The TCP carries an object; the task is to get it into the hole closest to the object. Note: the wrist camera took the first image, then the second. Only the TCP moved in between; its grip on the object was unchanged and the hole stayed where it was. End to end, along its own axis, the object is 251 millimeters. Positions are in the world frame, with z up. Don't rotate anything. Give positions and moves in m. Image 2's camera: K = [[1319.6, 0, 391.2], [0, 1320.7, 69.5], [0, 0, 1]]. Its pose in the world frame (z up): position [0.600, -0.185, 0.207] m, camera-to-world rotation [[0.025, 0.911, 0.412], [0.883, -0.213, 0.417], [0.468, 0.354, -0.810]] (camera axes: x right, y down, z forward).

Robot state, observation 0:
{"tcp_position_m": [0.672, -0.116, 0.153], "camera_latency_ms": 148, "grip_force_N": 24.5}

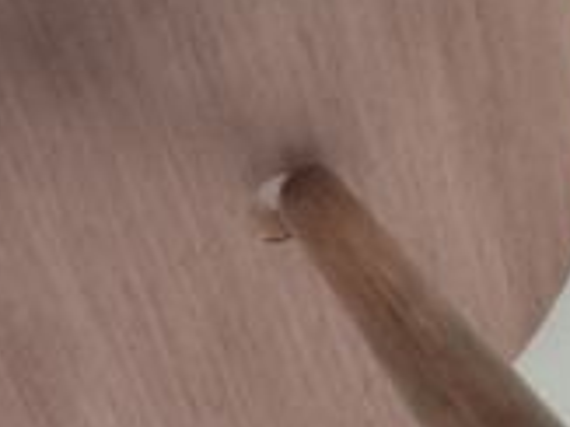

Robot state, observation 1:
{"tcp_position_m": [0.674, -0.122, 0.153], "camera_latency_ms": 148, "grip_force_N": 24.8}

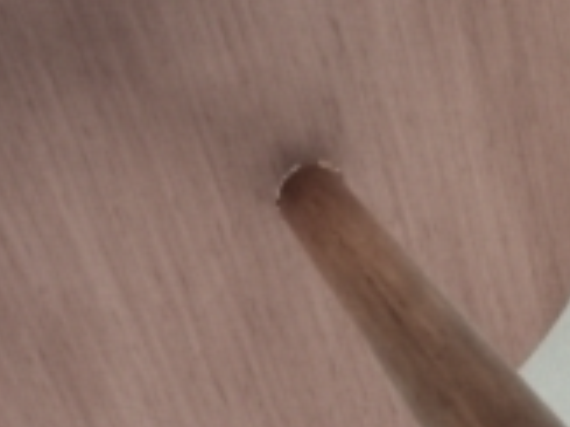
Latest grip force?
24.8 N

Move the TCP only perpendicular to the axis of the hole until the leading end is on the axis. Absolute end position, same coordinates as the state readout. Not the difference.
[0.675, -0.120, 0.153]

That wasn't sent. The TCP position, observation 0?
[0.672, -0.116, 0.153]
